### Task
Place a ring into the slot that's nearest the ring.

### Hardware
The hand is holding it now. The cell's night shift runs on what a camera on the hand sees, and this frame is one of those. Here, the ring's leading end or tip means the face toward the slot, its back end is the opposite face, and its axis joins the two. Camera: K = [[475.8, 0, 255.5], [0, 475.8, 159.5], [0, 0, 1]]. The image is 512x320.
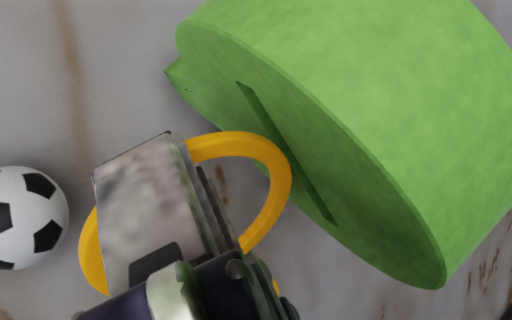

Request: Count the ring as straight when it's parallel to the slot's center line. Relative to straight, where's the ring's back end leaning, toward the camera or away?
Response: It's leaning away from the camera.

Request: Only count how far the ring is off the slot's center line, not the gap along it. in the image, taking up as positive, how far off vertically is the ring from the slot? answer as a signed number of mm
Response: +2.4 mm

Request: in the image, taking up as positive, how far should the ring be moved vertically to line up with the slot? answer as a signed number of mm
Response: -2.4 mm

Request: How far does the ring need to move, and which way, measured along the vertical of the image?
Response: 2.4 mm toward the bottom

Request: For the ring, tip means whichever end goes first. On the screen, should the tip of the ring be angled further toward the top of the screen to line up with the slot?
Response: Yes
